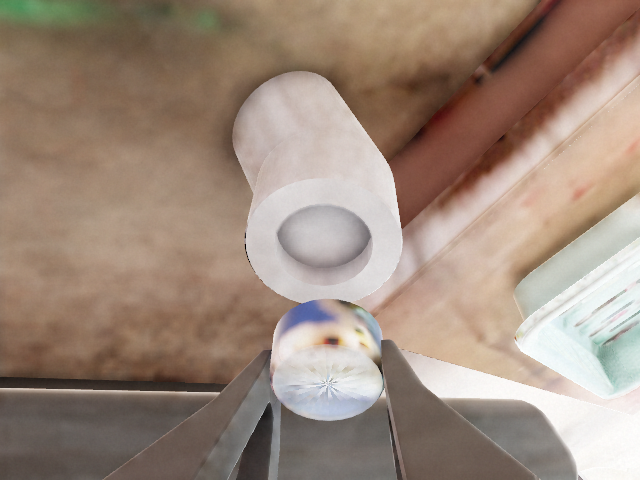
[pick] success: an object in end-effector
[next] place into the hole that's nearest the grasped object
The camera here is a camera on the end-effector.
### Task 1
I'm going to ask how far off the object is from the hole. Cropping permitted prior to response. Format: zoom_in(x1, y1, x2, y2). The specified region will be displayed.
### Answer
zoom_in(180, 150, 470, 440)
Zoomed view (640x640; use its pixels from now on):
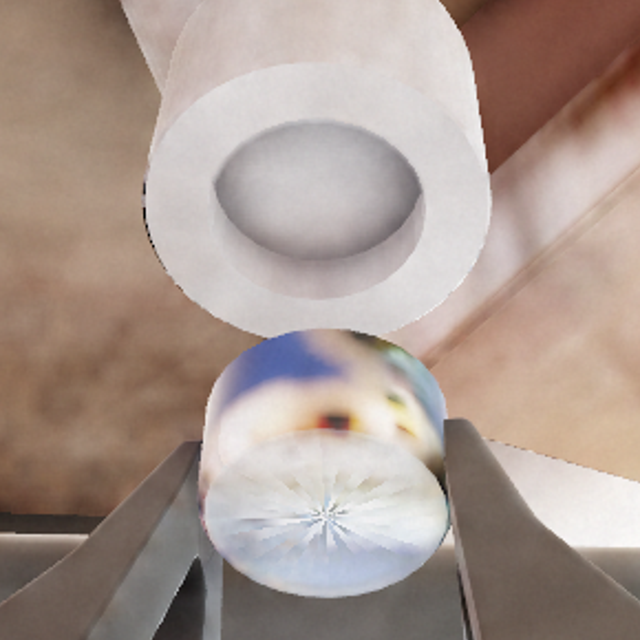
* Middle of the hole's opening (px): (315, 213)
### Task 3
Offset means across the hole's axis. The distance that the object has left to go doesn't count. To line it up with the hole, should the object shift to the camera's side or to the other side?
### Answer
the camera's side
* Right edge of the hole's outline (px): (426, 216)
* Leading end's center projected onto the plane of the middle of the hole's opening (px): (330, 260)
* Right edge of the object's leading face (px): (447, 424)
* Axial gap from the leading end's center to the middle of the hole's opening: 33.3 mm
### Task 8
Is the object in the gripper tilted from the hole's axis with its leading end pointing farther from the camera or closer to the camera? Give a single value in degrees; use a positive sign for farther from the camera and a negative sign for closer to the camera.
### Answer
0
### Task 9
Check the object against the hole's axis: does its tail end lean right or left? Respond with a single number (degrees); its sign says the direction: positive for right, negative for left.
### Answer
0
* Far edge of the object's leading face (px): (323, 504)
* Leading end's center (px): (326, 420)
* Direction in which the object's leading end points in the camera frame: [0.02, -0.56, 0.83]
